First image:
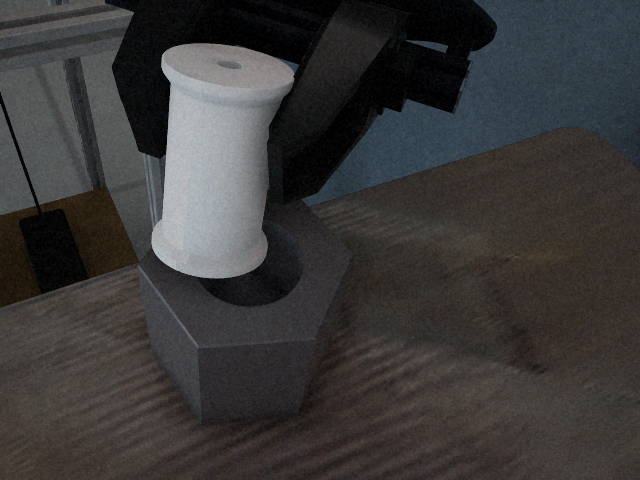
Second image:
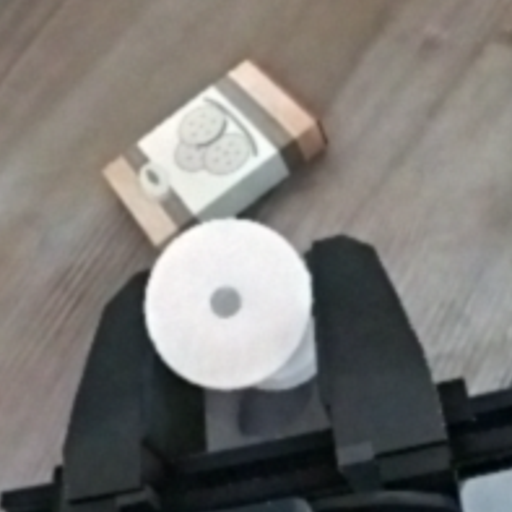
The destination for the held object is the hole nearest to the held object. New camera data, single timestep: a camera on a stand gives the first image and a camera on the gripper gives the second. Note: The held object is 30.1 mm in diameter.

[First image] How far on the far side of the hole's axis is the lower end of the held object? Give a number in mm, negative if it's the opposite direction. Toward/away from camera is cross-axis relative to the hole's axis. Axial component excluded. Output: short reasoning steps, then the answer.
The first image: leading end at [210, 245], hole at [249, 259]
The second image: leading end at [274, 326], hole at [256, 375]
Let g be the gap along the axis, d the offset away from the first image's camera, and s the offset to the right in the first image
s ≈ -10.7 mm
In the first image it looks 3.2 mm out along the axis: 0.59 g + 0.81 d + 0.04 s = 3.2
In the second image it looks 5.9 mm out along the axis: 0.46 g - 0.88 d + 0.11 s = 5.9
Solving: g = 10.0 mm, d = -2.8 mm
So: -2.8
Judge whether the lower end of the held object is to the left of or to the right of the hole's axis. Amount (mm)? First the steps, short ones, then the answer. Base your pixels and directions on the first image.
Leading end at [210, 245], hole at [249, 259]
Gap along the axis ≈ 10.0 mm
Pushed straight in, it lands at [210, 267]
Its miss has a component of 38.6 px left
Scale that way ≈ 3.62 px/mm
Offset = 38.6 / 3.62 = 10.7 mm
So: left, 10.7 mm
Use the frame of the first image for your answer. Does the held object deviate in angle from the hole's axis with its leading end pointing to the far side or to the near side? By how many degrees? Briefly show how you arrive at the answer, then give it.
Leading end at [210, 245]
30 mm back along its center line: [221, 141]
If it were straight, that would be at [208, 165]
The difference has a component of 30.5 px to the far side
At about 3.03 px/mm, that's 30.5 / 3.03 = 10.1 mm
Its upper end leans asin(10.1 / 30) = 20° that way, so its leading end points to the near side
So: near side, 20°
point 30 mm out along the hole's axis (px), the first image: [253, 187]
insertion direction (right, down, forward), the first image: [-0.12, 0.61, 0.78]
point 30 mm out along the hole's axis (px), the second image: [213, 328]
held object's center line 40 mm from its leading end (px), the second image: [236, 308]
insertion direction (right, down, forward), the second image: [0.28, 0.36, 0.89]
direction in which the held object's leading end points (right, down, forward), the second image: [0.16, 0.04, 0.99]
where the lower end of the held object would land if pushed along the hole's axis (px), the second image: [285, 342]
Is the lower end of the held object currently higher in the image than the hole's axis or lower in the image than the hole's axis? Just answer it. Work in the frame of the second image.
higher
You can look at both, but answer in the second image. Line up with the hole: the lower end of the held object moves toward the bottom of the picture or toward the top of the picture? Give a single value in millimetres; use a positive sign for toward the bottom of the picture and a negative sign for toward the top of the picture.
8.2
